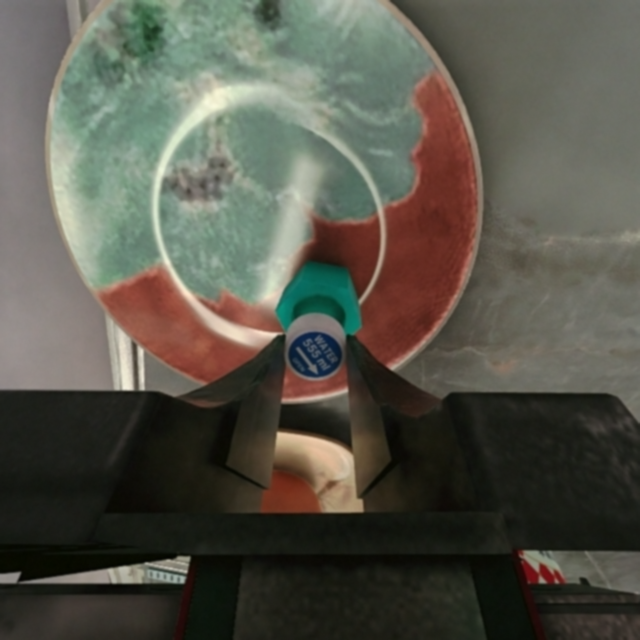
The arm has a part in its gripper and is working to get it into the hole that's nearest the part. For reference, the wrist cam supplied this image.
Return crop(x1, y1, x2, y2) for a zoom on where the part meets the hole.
crop(250, 270, 360, 380)
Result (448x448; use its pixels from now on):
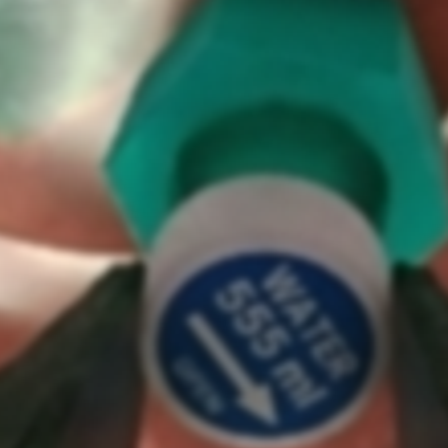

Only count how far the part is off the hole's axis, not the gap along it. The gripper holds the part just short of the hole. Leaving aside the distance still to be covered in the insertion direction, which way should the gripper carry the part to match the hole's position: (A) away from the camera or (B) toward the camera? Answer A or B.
B

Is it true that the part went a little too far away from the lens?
Yes

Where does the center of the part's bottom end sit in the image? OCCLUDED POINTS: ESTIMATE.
(267, 286)

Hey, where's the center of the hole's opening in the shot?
(277, 200)

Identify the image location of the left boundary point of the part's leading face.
(146, 272)

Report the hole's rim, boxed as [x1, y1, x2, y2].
[166, 99, 390, 293]

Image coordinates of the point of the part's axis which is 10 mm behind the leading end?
(266, 327)

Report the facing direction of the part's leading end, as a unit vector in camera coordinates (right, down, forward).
[0.00, -0.41, 0.91]

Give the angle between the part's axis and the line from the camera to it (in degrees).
29°

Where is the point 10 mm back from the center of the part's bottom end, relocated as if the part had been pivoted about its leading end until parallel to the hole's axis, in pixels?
(260, 334)

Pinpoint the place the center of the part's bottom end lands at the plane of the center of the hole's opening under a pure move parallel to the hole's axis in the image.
(278, 210)
